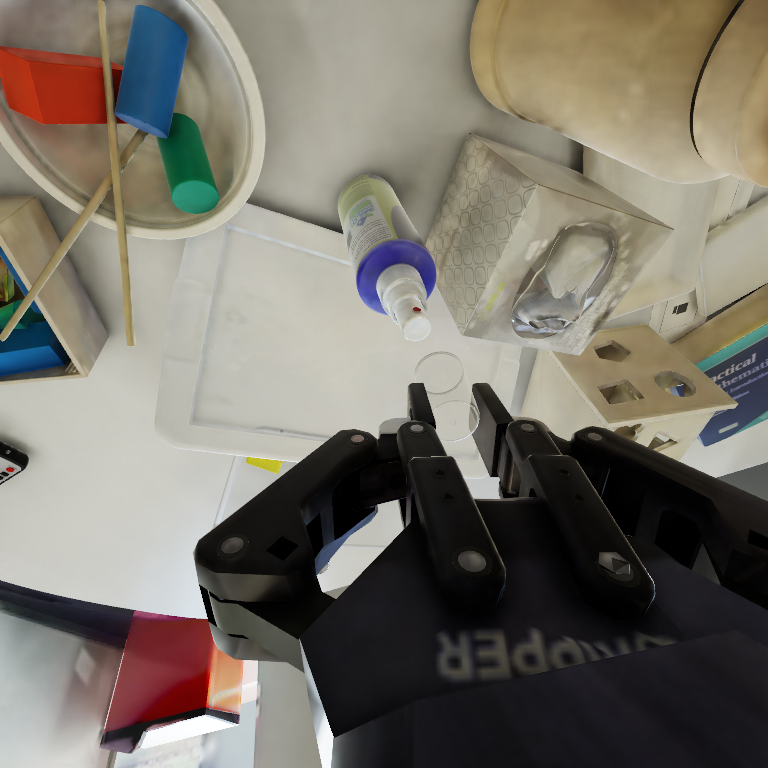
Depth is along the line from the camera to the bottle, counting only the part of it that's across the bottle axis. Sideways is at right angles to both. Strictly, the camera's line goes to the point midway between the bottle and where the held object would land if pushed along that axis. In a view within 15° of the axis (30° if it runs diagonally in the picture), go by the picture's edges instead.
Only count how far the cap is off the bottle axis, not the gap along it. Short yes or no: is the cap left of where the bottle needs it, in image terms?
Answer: No
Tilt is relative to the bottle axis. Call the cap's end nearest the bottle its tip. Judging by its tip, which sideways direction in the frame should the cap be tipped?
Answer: Left
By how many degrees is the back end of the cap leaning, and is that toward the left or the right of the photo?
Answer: 4°, toward the left.
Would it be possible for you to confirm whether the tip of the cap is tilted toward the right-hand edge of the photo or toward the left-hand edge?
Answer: It is tilted toward the right-hand edge.
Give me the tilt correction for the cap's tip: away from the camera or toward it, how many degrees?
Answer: Toward the camera, 13°
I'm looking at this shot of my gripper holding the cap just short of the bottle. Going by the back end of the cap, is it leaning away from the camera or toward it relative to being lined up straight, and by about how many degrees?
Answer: Toward the camera, 13°
